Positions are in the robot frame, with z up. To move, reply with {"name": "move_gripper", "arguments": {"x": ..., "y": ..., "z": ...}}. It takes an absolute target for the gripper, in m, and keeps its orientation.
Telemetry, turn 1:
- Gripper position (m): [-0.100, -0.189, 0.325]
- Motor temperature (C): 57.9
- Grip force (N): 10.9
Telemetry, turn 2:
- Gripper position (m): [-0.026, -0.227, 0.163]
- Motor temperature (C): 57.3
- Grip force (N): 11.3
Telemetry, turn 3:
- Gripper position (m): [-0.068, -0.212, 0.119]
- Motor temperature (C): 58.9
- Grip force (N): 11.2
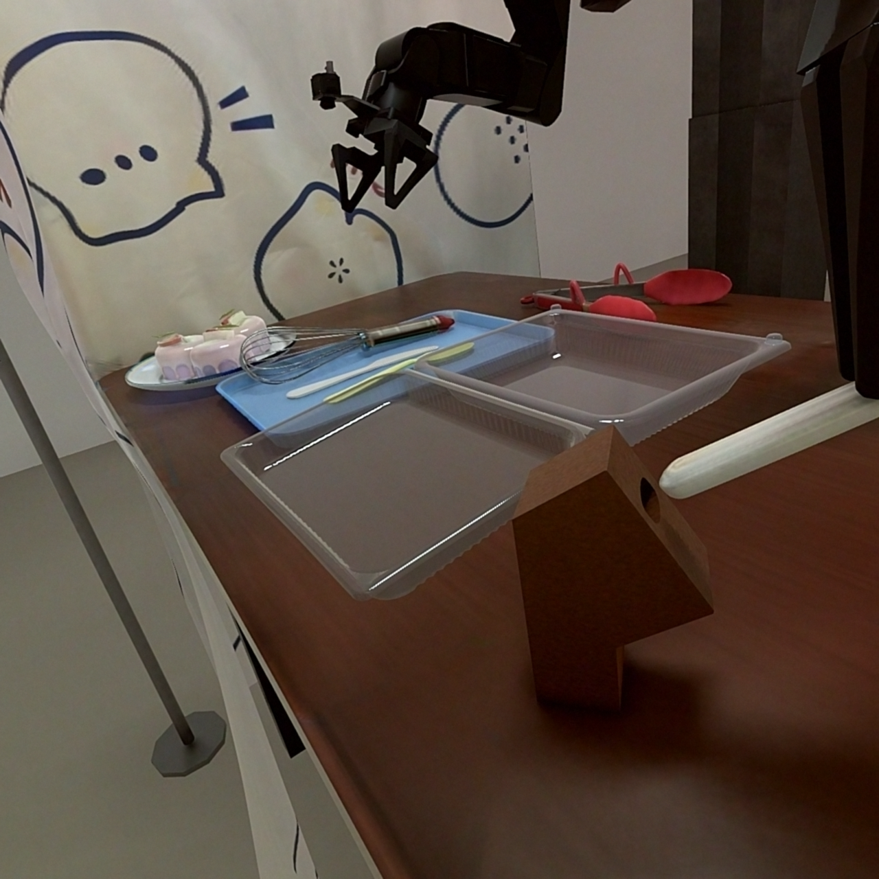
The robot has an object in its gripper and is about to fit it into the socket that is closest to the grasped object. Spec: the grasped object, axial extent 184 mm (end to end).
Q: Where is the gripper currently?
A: [-0.068, -0.212, 0.119]
